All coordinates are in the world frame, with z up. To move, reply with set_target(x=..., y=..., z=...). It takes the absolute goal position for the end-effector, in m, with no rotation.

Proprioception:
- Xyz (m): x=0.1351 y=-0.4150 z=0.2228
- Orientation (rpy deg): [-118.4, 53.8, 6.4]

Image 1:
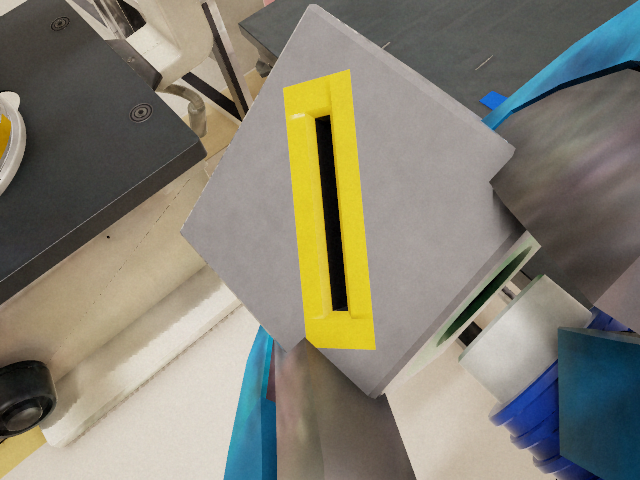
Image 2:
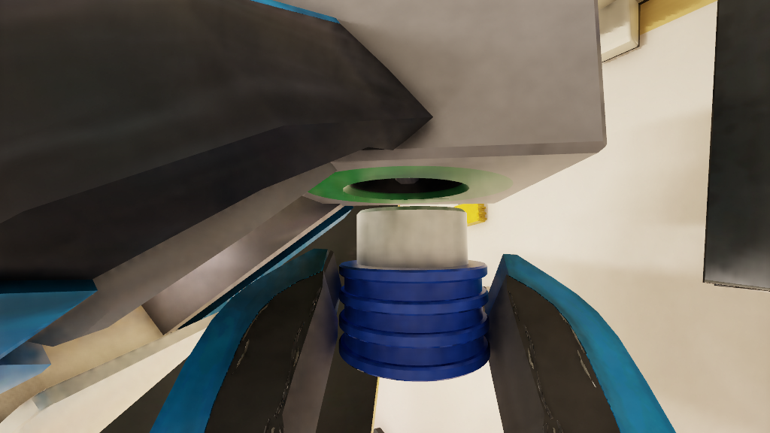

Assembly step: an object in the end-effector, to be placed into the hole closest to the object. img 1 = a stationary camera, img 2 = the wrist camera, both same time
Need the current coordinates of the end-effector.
x=0.1351 y=-0.4150 z=0.2228
